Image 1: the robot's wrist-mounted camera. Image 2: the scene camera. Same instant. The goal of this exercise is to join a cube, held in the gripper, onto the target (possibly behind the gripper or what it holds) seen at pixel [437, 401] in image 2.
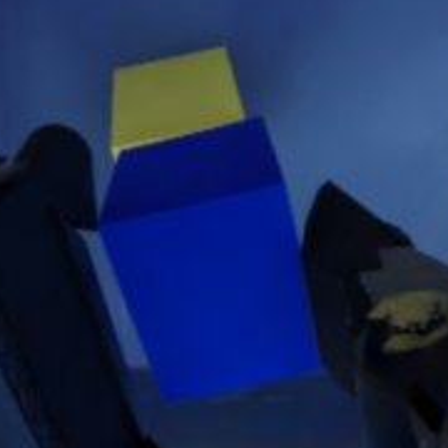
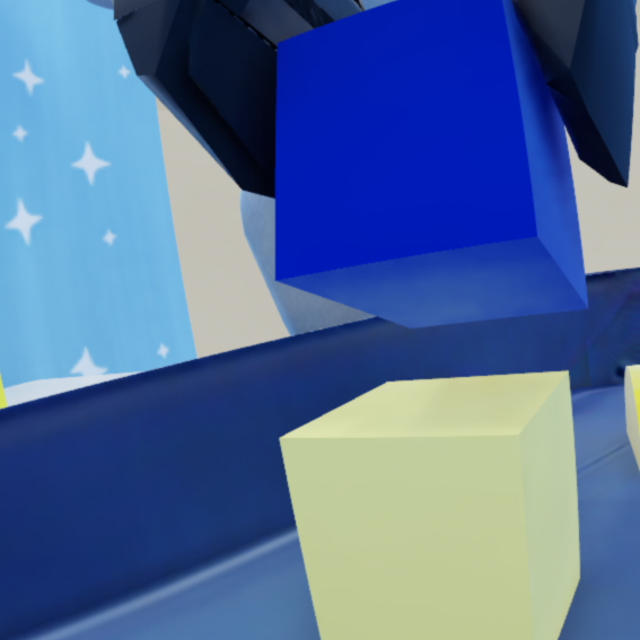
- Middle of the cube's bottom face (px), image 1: [213, 216]
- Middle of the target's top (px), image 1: [192, 187]
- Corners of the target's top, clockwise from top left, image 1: [110, 148], [246, 119], [266, 220], [145, 244]
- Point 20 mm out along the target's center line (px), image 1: [200, 256]
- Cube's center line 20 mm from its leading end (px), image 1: [217, 271]
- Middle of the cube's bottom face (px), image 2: [456, 295]
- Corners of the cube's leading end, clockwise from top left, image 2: [275, 280], [537, 236], [588, 308], [411, 328]
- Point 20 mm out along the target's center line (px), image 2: [411, 235]
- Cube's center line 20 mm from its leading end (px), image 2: [444, 143]
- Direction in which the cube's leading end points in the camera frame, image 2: [0.03, 0.99, -0.10]
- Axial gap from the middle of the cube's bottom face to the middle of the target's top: 12.3 mm
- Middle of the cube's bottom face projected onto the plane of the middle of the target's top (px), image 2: [471, 395]
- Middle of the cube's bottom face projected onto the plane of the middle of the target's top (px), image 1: [207, 176]

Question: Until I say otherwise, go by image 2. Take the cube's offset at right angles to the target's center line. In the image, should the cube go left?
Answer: Yes

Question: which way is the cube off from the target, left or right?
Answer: right

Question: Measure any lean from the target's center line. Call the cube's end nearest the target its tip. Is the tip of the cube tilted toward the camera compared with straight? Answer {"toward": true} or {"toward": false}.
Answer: {"toward": true}

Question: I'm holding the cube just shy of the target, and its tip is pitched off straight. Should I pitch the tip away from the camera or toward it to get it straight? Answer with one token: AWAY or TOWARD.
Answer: AWAY

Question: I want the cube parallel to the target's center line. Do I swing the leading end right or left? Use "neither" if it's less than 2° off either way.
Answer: Right

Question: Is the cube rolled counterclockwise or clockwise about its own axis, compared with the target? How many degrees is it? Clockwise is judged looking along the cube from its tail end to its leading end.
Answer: Counterclockwise, 2°

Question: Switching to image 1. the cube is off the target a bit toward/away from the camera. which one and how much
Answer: toward, 2.4 mm

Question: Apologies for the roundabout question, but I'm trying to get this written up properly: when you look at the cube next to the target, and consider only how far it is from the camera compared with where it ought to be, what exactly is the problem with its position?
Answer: It's too close to the camera
